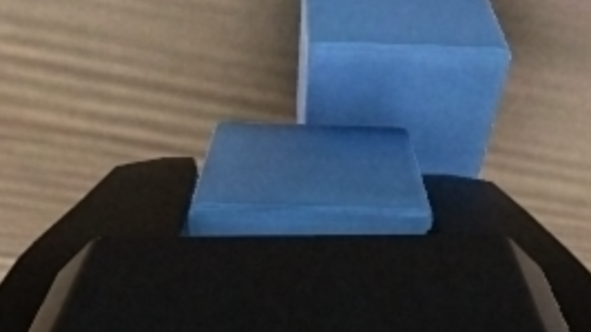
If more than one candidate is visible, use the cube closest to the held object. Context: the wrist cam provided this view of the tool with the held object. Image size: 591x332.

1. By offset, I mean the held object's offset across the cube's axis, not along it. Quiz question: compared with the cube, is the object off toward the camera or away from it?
Away from it

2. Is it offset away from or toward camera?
Away

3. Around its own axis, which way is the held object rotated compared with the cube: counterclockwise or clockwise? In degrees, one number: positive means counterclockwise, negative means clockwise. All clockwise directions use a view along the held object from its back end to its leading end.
0

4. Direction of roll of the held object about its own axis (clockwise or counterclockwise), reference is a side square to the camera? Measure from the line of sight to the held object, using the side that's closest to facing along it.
clockwise

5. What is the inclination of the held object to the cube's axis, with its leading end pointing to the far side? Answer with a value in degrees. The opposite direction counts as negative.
16

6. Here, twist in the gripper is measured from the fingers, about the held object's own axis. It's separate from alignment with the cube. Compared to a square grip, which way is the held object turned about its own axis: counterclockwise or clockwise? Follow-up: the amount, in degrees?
3° clockwise

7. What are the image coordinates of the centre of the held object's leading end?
[309, 205]

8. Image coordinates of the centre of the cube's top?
[399, 131]

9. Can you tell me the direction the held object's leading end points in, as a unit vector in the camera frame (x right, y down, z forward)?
[-0.06, -0.49, 0.87]

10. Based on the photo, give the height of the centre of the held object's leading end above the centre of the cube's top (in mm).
4
